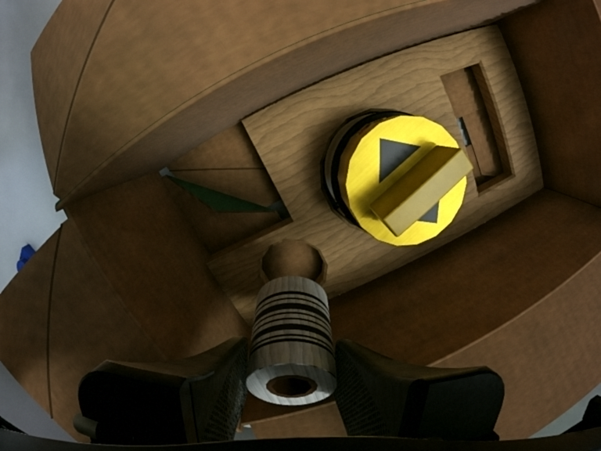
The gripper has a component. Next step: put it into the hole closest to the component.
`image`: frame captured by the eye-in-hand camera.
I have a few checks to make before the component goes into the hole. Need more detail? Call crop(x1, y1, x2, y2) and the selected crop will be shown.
crop(150, 181, 420, 451)
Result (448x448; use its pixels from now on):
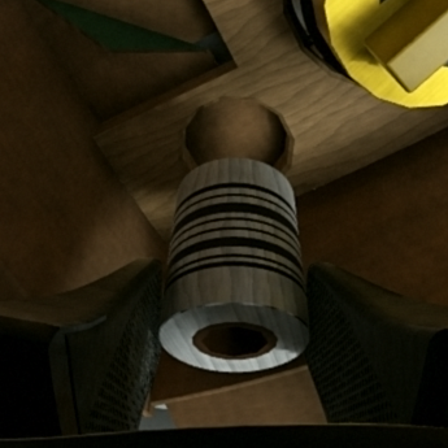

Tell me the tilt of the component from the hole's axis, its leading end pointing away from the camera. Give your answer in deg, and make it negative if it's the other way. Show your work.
Leading end at (235, 201)
30 mm back along its center line: (234, 286)
If it were straight, that would be at (234, 270)
The difference has a component of 17.5 px farther from the camera
At about 2.95 px/mm, that's 17.5 / 2.95 = 5.9 mm
Its rear end leans asin(5.9 / 30) = 11° that way, so its leading end points closer to the camera
Answer: -11

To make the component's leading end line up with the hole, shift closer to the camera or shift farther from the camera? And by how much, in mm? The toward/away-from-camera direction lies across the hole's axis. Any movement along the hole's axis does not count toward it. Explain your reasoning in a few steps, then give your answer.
Leading end at (235, 201), hole at (235, 150)
Gap along the axis ≈ 28.3 mm
Pushed straight in, it lands at (235, 156)
Its miss has a component of 5.6 px farther from the camera
Scale that way ≈ 2.58 px/mm
Offset = 5.6 / 2.58 = 2.2 mm
Answer: Closer, 2.2 mm

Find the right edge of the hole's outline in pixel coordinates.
(293, 150)

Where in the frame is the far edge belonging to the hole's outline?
(235, 198)

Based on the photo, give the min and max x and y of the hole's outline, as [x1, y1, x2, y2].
[179, 97, 291, 197]

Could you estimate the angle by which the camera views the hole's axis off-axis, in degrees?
28°

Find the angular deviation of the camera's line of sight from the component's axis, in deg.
45°

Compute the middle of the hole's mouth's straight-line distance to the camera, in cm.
16.3 cm
